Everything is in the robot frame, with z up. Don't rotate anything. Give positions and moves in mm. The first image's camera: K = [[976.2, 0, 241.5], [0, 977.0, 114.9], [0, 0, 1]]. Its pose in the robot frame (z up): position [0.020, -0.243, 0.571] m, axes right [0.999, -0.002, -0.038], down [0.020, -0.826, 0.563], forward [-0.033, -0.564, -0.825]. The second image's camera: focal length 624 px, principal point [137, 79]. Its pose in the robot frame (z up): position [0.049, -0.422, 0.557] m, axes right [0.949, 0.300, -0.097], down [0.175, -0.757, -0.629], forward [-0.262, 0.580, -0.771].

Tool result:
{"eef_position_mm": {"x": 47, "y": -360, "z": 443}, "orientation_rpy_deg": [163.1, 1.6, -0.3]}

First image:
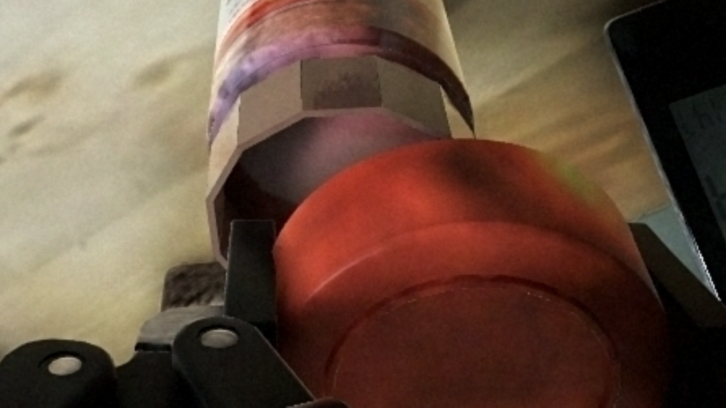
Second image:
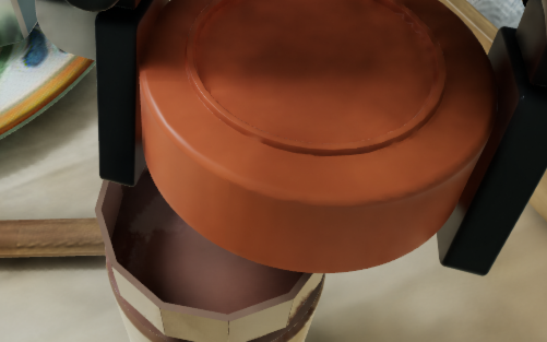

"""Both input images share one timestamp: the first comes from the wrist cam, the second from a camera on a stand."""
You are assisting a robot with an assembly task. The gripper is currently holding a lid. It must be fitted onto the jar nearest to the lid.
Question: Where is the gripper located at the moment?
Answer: {"x": 47, "y": -360, "z": 443}
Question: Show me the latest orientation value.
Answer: [163.1, 1.6, -0.3]
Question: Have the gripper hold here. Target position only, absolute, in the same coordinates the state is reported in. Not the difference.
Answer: {"x": 47, "y": -360, "z": 443}
